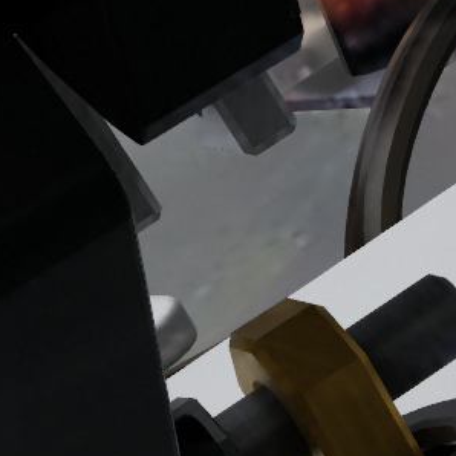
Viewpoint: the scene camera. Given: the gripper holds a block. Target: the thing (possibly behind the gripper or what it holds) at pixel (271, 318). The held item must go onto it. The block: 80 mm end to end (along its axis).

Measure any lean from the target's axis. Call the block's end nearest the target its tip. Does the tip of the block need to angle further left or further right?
Further left
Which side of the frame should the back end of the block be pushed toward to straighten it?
Right
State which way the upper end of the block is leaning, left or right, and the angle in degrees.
Left, 2 degrees
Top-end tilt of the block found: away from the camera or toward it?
The top end is tilted 5° away from the camera.
